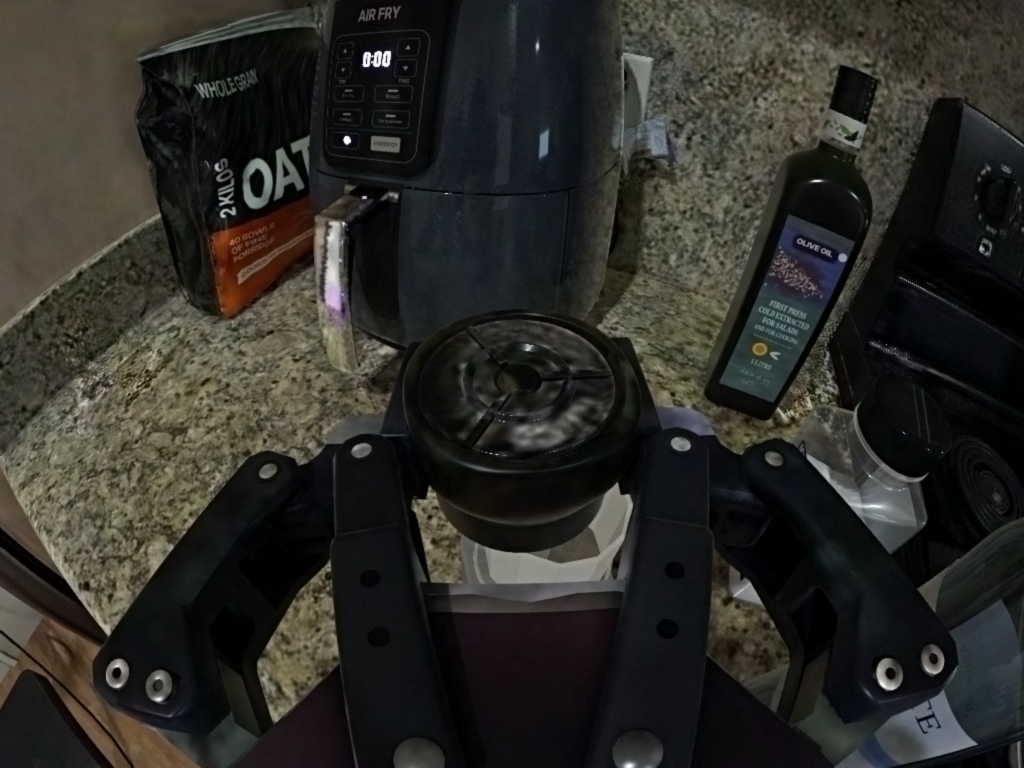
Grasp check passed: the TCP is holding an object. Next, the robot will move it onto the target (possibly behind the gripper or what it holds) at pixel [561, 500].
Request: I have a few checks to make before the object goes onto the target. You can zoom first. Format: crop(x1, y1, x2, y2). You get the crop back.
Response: crop(300, 220, 730, 650)
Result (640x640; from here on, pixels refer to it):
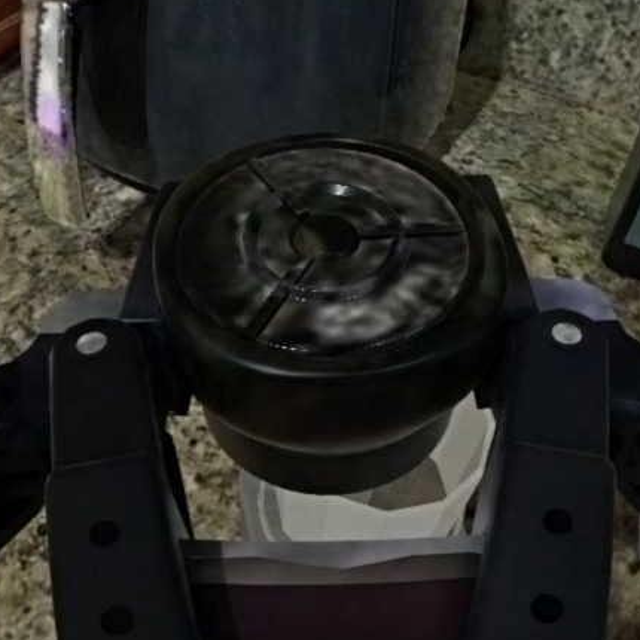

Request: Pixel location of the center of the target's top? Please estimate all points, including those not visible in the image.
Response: (389, 416)

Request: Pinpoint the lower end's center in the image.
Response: (327, 384)

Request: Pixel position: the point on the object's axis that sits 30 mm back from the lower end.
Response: (325, 274)

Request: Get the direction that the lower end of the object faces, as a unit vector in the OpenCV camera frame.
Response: [0.02, 0.71, 0.70]

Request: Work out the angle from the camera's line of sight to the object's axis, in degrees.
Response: 33°

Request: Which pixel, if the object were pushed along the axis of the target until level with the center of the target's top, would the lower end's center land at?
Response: (325, 397)

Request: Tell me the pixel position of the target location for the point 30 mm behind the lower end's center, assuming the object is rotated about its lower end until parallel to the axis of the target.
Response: (341, 273)

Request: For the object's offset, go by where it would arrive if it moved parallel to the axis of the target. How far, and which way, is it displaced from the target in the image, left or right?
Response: 12.5 mm left

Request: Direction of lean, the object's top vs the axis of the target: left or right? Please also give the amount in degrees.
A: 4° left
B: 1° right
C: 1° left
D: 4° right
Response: A

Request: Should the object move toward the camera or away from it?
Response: toward

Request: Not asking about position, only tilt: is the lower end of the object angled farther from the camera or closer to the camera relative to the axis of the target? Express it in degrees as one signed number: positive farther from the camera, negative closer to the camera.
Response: 1
